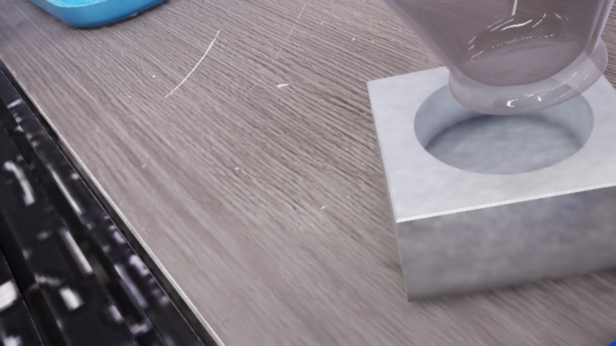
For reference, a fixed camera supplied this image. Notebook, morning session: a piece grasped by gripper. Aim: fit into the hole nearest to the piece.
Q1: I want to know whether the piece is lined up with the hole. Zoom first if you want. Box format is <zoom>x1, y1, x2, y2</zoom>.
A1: <zoom>286, 0, 616, 330</zoom>
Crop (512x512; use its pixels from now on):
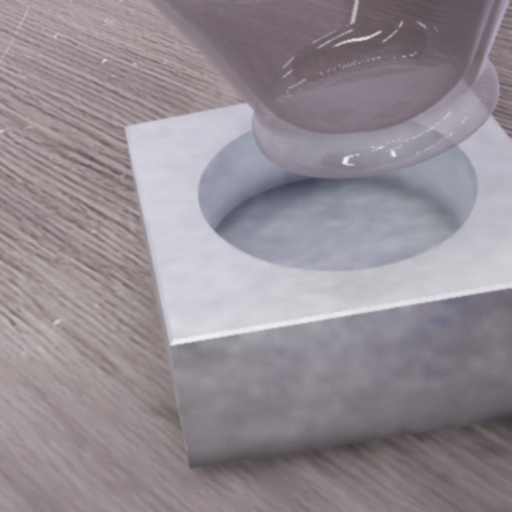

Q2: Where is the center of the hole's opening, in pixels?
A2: (332, 183)

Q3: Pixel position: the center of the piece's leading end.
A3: (371, 114)

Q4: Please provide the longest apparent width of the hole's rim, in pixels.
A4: 279 px

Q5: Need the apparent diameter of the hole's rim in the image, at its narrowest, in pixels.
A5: 160 px

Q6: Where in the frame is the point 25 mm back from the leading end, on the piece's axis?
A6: (351, 9)

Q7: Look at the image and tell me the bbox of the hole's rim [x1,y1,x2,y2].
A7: [197, 111, 476, 270]

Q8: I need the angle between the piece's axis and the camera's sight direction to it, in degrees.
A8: 60°

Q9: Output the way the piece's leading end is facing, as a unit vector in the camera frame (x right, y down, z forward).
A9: [0.35, 0.77, 0.54]

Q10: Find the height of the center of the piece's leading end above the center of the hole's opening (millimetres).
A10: 19.0 mm

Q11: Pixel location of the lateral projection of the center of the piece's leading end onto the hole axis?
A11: (332, 113)

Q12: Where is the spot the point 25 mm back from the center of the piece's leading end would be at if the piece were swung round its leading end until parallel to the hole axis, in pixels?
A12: (374, 8)

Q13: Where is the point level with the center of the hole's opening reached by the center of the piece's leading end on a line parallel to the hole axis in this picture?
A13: (369, 185)

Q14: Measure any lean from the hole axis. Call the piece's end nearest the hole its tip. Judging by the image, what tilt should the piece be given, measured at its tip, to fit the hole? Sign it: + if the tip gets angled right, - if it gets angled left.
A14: -10°

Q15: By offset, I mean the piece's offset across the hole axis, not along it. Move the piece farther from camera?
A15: Yes

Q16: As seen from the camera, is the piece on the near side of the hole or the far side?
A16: near

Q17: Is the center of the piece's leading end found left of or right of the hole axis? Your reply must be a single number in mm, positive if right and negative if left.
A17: 8.1

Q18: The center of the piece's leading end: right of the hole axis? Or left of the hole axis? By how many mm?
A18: right, 8.1 mm

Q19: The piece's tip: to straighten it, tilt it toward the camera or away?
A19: Away, by 3°.

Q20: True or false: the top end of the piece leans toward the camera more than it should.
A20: False
